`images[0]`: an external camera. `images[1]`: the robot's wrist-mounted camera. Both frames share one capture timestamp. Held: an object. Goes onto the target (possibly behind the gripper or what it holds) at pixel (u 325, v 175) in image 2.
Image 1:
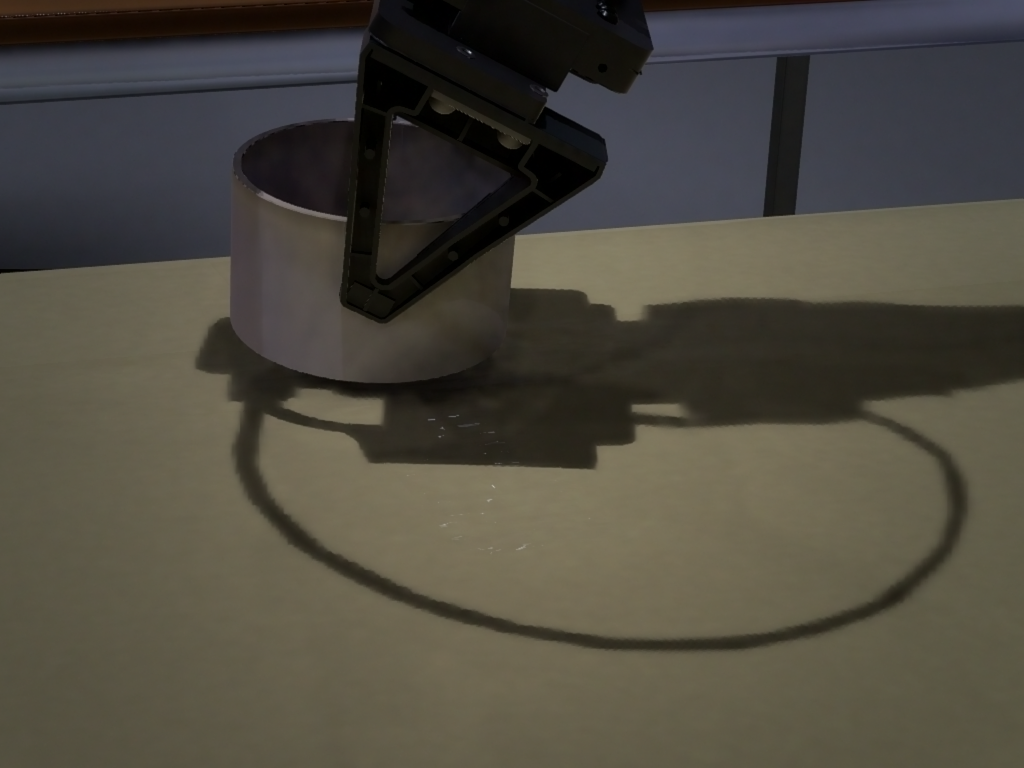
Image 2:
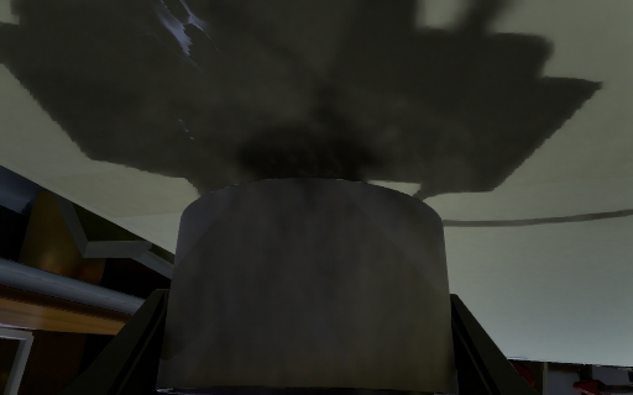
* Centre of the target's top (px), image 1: (389, 378)
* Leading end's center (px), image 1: (369, 318)
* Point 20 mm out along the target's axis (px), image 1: (389, 317)
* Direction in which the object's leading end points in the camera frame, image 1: [-0.08, 0.88, 0.46]
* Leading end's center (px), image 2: (311, 234)
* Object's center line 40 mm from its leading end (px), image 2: (308, 365)
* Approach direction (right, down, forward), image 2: [0.08, -0.93, 0.36]
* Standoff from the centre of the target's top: 18 mm
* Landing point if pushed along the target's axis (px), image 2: (316, 181)
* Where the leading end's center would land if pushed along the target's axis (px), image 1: (369, 374)
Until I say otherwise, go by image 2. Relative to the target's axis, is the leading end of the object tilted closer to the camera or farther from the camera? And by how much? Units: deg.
Farther, 3°
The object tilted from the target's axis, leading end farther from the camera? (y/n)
Yes
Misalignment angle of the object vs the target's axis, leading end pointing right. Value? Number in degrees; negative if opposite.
-3
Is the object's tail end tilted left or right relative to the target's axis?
Right
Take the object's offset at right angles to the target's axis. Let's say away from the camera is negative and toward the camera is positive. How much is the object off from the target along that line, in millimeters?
-6 mm
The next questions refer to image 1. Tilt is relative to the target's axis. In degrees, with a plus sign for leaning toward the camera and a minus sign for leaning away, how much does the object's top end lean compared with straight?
+3°
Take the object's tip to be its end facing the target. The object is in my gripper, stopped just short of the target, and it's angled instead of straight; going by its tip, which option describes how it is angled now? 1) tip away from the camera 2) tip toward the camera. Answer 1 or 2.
1
